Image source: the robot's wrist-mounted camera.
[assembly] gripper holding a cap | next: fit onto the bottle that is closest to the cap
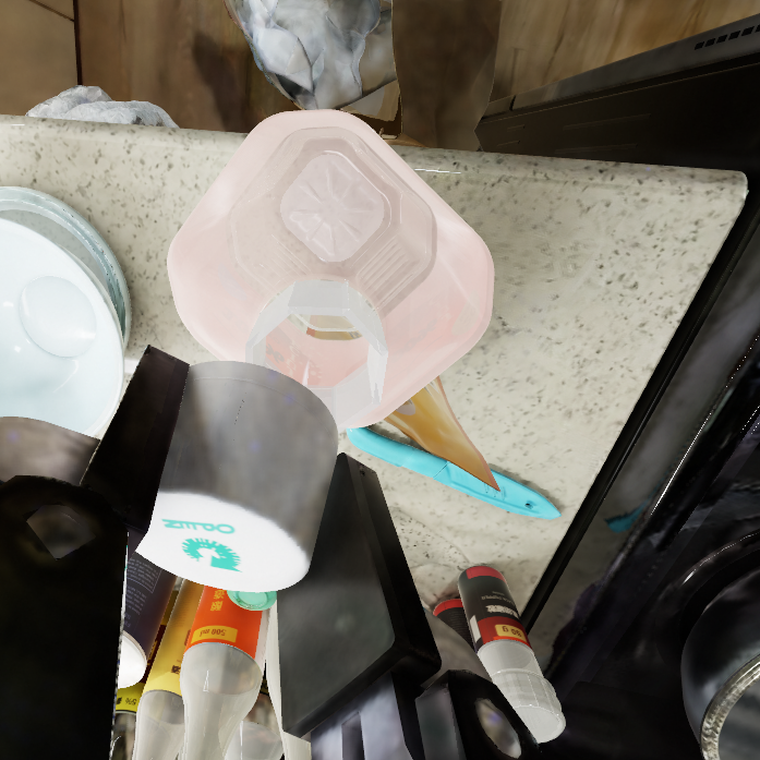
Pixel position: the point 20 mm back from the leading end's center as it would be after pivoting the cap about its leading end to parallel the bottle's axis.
(220, 499)

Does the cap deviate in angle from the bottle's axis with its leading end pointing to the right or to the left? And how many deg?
0°

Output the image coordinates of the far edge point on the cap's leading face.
(236, 479)

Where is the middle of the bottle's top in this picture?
(312, 374)

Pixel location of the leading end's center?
(243, 429)

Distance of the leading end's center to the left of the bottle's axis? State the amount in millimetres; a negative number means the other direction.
9.9

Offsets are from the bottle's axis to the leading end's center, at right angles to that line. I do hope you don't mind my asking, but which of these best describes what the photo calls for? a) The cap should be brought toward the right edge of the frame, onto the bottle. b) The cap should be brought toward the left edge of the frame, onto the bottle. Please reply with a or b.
a

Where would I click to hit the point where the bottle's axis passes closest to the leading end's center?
(309, 401)

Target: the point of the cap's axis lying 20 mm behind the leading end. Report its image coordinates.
(214, 529)

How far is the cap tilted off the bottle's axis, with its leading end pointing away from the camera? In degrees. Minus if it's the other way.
-20

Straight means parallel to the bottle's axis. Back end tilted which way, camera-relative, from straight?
Away from the camera.

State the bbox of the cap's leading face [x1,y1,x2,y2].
[155, 359, 338, 483]

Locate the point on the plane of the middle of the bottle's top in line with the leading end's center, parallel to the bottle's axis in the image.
(253, 400)

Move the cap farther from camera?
No

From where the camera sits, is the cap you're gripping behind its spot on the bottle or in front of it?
Behind

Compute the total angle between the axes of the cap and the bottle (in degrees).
20°
